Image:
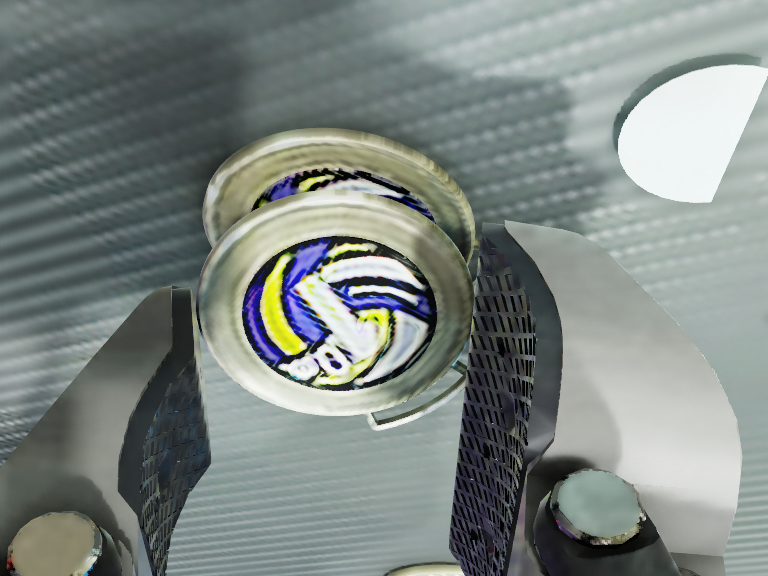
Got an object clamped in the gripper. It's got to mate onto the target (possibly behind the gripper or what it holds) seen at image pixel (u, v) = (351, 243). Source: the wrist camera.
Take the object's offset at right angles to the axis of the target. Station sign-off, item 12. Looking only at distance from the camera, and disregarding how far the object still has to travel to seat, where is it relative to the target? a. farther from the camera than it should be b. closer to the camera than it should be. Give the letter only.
a

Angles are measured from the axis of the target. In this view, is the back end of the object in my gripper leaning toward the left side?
No

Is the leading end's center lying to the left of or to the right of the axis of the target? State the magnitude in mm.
right, 0.5 mm

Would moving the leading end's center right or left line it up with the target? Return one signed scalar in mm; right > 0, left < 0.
-0.5

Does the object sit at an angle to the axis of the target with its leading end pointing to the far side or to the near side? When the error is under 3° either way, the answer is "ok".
far side
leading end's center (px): [345, 317]
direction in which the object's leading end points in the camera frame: [-0.03, -0.59, 0.81]
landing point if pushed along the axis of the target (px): [352, 266]
